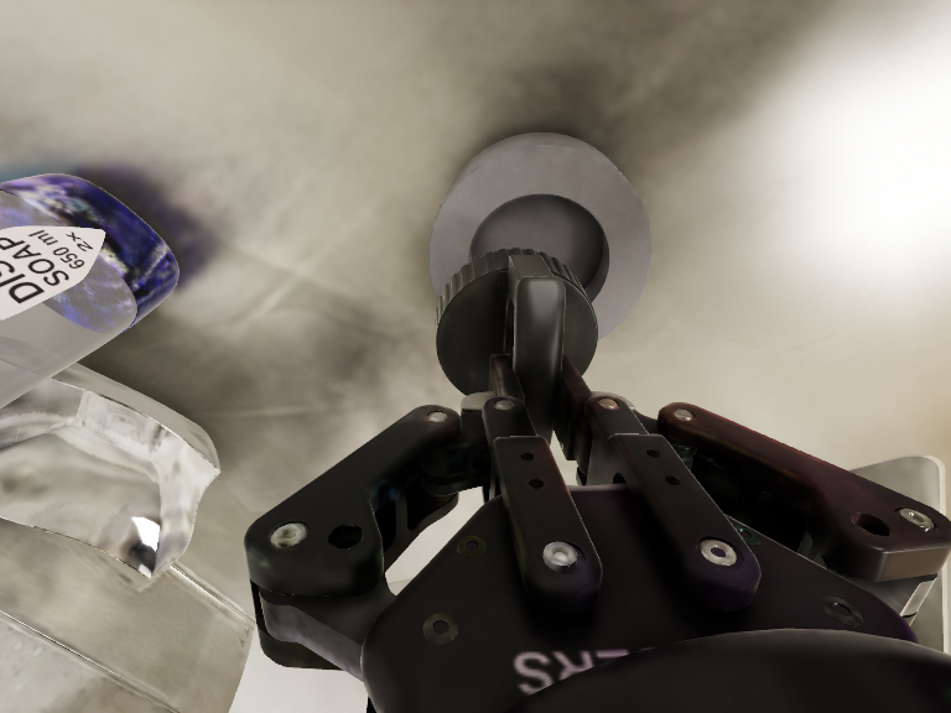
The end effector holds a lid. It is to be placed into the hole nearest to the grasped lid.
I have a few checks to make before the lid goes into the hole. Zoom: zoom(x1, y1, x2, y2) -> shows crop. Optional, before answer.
zoom(310, 70, 730, 490)
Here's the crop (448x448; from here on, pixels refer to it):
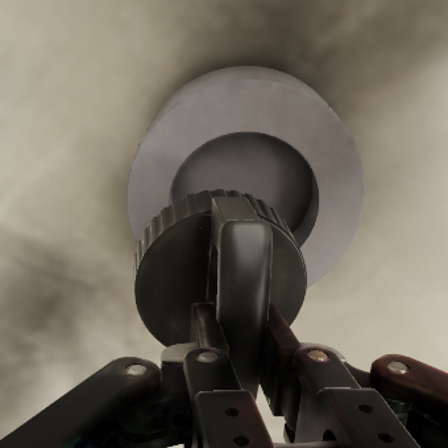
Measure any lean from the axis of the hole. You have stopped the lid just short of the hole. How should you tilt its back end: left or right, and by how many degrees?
Left, 8°
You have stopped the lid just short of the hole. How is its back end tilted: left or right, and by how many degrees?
Right, 8°
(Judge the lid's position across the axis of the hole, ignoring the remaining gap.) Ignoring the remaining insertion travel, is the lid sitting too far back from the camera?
Yes.
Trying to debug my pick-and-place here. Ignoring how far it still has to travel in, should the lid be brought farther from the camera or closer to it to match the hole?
Closer
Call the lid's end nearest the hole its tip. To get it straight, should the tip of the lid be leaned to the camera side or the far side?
Lean it 2° to the camera side.
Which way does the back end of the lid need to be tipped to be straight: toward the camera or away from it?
The back end needs to be tipped away from the camera.
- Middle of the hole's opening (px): (242, 208)
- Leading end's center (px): (214, 267)
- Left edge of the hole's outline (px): (168, 212)
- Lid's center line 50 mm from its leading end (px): (233, 333)
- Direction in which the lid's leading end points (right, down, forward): [-0.06, -0.51, 0.86]
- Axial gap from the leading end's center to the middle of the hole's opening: 35 mm
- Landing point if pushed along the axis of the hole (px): (215, 232)
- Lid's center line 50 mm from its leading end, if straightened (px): (212, 338)
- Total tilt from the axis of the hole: 8°
